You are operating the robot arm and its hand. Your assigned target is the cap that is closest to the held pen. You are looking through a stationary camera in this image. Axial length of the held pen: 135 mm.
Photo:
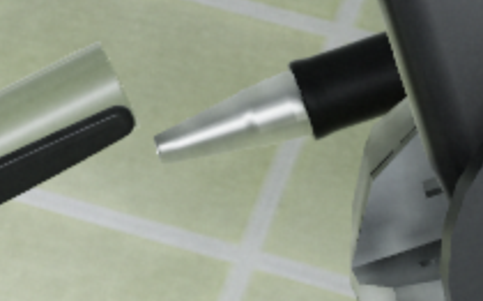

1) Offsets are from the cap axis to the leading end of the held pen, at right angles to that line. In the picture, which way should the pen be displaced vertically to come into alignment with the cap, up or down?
Up

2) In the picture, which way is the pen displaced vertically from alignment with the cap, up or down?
Down

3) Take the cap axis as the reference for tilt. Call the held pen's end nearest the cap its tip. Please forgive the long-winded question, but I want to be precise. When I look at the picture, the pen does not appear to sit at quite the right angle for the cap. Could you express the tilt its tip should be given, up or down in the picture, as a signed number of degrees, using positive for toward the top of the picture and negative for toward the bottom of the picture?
-7°

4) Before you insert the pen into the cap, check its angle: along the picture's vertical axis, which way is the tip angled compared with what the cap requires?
Up
